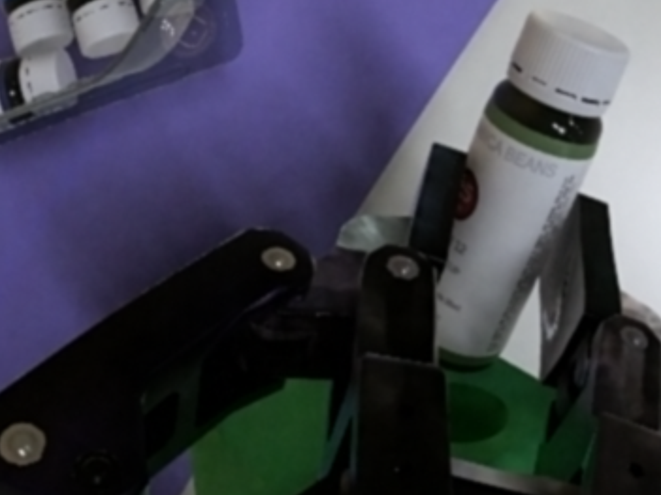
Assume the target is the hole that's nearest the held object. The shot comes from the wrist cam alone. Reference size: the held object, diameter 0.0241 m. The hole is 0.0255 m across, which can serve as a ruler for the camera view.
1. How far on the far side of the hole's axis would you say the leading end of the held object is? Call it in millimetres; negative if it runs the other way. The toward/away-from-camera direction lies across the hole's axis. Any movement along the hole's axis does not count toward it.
11
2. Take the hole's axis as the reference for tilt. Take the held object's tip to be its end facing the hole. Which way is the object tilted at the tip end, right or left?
Left
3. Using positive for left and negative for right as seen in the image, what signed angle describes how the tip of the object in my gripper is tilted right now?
15°
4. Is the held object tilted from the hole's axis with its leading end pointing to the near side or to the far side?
far side
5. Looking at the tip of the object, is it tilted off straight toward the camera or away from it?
Away
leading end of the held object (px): [449, 343]
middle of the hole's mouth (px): [453, 411]
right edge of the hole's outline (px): [509, 415]
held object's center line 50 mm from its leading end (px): [528, 158]
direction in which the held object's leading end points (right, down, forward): [-0.32, 0.82, 0.48]
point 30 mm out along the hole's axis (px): [464, 292]
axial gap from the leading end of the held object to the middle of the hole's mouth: 12 mm
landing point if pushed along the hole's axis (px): [446, 386]
